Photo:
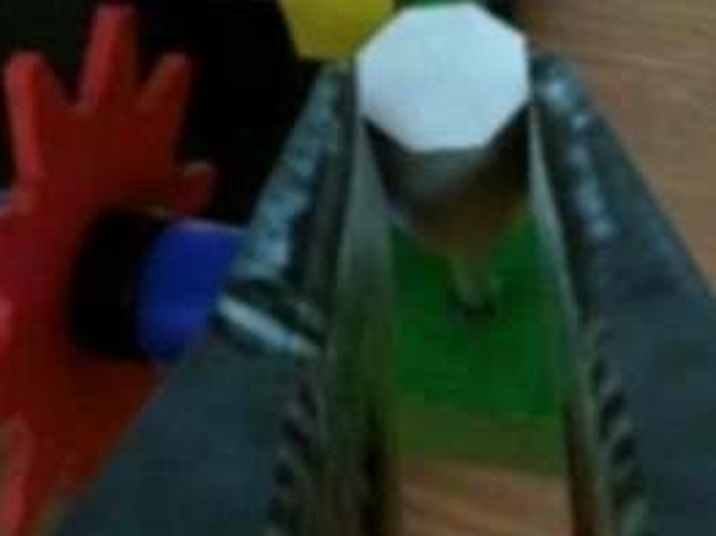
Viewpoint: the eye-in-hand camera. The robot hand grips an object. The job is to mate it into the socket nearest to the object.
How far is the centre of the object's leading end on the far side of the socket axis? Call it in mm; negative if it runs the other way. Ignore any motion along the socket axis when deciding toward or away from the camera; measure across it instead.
-0.3
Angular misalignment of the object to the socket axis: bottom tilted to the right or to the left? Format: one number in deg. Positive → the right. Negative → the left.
0
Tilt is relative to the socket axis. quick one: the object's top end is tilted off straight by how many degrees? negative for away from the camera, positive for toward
+4°
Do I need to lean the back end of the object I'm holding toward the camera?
No.
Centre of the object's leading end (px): [477, 301]
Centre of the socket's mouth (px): [478, 303]
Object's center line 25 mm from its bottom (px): [465, 219]
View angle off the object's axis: 20°
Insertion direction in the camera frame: [0.15, 0.50, 0.85]
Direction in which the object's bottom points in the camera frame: [0.13, 0.45, 0.88]
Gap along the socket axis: 1.2 mm
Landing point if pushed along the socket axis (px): [478, 305]
